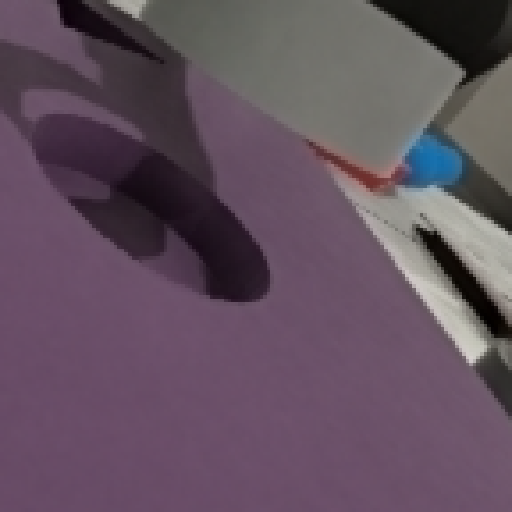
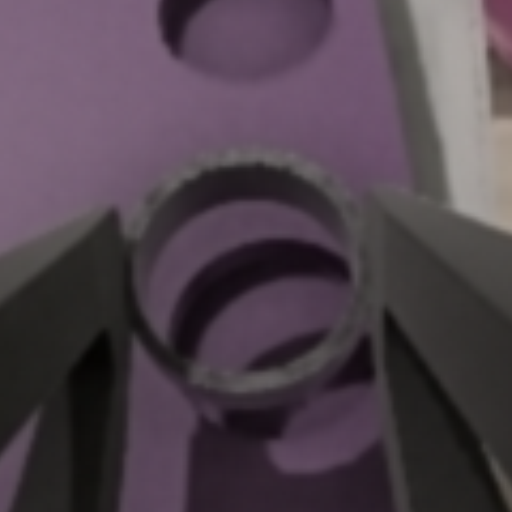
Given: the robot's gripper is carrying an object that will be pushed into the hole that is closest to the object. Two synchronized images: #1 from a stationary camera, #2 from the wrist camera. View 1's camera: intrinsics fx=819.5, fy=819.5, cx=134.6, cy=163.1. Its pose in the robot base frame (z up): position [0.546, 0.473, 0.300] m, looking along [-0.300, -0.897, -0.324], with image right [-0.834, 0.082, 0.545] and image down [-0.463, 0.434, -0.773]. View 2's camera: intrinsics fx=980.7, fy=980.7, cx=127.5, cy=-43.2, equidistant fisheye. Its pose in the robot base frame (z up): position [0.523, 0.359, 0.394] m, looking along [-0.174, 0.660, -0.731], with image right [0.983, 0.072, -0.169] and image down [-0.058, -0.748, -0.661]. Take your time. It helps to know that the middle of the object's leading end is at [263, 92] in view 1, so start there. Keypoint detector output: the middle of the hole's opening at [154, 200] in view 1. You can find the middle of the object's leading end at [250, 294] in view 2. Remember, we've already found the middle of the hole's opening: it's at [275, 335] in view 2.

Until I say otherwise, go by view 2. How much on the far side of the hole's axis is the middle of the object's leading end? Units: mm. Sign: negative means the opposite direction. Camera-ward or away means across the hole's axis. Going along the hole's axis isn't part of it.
0.3
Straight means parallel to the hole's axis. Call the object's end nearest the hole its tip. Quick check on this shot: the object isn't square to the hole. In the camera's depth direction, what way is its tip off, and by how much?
Away from the camera, 5°
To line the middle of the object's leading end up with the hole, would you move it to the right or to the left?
right
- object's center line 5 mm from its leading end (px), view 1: [293, 46]
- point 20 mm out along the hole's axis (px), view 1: [277, 32]
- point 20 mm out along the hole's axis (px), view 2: [269, 275]
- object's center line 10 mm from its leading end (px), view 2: [245, 267]
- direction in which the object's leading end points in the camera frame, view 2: [0.16, 0.59, 0.79]
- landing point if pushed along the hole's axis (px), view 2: [257, 336]
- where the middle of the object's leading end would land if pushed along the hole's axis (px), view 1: [174, 211]
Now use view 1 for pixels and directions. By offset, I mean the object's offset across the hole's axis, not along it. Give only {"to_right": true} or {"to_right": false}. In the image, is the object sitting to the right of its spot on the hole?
{"to_right": true}
